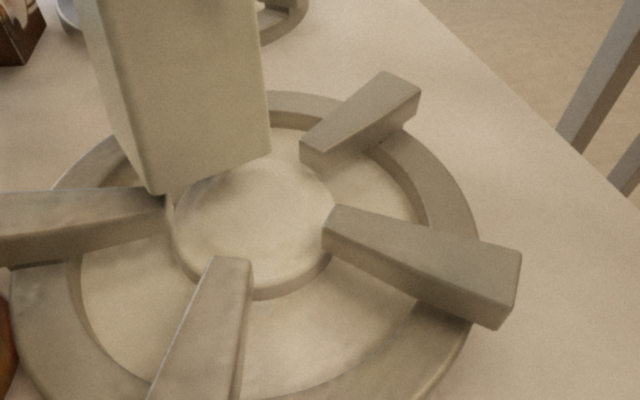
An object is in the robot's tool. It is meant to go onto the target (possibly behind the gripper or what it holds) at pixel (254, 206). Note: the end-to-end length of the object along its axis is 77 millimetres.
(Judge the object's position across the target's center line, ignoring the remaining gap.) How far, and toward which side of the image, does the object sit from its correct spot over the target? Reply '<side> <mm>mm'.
left 13mm

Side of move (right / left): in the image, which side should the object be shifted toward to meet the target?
Right

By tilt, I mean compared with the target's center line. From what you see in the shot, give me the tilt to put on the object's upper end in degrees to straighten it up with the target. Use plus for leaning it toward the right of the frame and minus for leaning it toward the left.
-2°

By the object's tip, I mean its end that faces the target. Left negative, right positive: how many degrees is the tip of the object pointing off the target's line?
-2°

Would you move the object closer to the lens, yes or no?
Yes

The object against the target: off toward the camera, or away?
away

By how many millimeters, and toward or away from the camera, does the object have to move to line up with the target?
14 mm toward the camera.

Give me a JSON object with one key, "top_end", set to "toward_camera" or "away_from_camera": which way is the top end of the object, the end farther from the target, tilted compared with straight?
{"top_end": "away_from_camera"}

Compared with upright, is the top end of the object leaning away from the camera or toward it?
away
